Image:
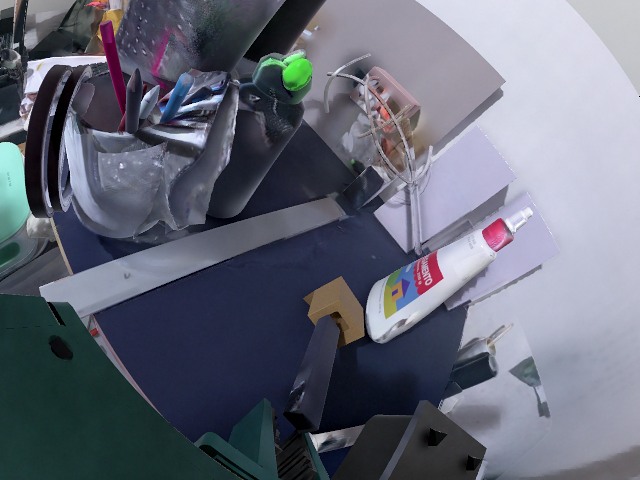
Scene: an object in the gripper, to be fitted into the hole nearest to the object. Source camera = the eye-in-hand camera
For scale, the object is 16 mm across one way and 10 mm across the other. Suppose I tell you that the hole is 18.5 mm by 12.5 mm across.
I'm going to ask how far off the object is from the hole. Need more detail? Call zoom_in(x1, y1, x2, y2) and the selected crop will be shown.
zoom_in(280, 290, 400, 410)
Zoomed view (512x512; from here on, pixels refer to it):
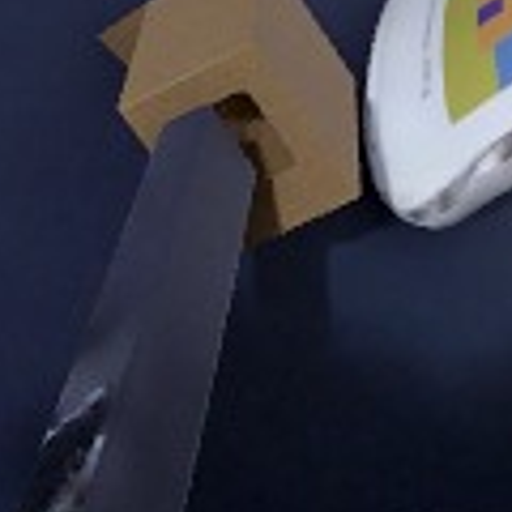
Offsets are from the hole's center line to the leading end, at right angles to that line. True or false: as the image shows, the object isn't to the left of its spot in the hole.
False
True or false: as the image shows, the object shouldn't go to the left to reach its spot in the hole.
True
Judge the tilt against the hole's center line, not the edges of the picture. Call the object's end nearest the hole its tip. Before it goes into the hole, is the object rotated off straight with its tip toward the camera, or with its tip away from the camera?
It's rotated with its tip away from the camera.
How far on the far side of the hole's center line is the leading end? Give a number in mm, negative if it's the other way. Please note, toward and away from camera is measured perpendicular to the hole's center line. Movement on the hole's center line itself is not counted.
-4.3
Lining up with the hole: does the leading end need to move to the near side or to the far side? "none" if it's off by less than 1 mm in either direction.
far side
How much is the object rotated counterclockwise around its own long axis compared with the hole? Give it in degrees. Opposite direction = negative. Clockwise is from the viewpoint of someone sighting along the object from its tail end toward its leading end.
0
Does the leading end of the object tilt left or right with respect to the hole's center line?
right
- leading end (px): (209, 148)
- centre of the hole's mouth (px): (242, 141)
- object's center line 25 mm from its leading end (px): (186, 230)
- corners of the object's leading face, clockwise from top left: (159, 123), (209, 98), (259, 172), (209, 195)
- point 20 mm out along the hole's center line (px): (234, 208)
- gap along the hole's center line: 9.7 mm
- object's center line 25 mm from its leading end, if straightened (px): (195, 238)
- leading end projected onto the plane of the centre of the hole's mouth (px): (214, 117)
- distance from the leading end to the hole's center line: 6.9 mm
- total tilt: 5 deg
